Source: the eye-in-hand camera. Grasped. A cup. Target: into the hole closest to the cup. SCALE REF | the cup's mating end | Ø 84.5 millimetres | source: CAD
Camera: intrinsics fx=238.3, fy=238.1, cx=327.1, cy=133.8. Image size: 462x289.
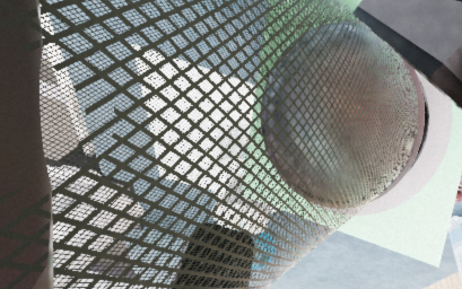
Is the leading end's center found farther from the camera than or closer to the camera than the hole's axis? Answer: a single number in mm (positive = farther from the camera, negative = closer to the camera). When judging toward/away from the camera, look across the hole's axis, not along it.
0.8

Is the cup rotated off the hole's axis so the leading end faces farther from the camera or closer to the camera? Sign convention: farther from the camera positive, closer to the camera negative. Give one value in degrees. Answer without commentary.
-10

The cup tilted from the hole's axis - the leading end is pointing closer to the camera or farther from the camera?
closer

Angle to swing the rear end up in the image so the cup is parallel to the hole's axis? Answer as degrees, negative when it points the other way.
1

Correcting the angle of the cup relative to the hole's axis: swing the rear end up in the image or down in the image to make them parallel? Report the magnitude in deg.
up, 1°
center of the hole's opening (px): [344, 119]
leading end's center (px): [329, 117]
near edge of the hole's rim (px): [428, 125]
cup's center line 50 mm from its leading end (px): [241, 114]
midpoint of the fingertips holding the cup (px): [288, 148]
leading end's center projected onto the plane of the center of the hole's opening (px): [342, 118]
